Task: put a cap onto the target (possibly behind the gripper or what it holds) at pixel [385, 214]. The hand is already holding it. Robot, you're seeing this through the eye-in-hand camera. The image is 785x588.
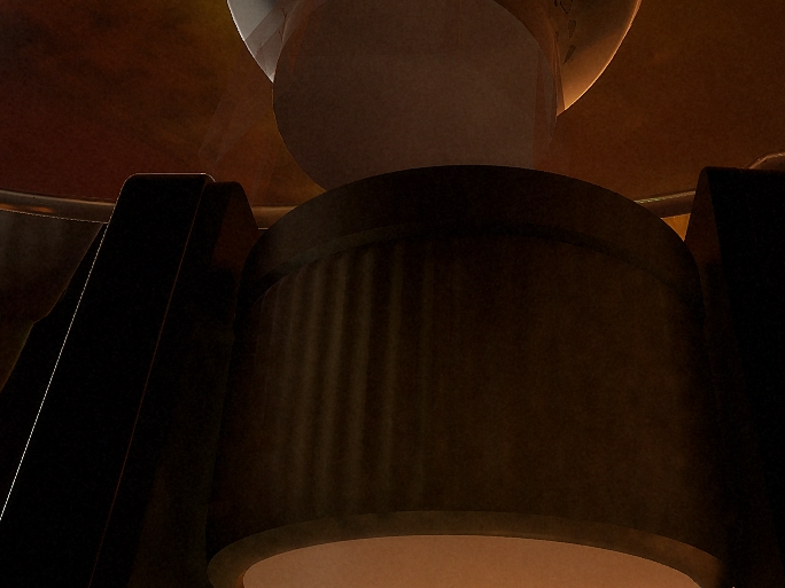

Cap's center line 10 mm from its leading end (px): (465, 443)
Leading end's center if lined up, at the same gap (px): (379, 262)

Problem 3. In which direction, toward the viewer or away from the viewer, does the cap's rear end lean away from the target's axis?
Away

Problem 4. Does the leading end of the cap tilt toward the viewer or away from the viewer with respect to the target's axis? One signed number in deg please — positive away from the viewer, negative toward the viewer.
-12
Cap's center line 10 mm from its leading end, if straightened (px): (463, 427)
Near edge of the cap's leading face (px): (492, 164)

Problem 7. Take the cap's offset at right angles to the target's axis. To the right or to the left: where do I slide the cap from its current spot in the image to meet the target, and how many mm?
To the left, 6 mm

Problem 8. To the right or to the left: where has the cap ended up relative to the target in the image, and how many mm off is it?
To the right, 6 mm
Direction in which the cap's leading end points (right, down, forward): [0.04, -0.82, 0.56]
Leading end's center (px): (466, 314)

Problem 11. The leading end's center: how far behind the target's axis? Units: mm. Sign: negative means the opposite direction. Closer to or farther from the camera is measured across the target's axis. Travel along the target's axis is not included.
5

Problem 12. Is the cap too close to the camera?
No.
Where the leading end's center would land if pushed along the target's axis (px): (467, 266)
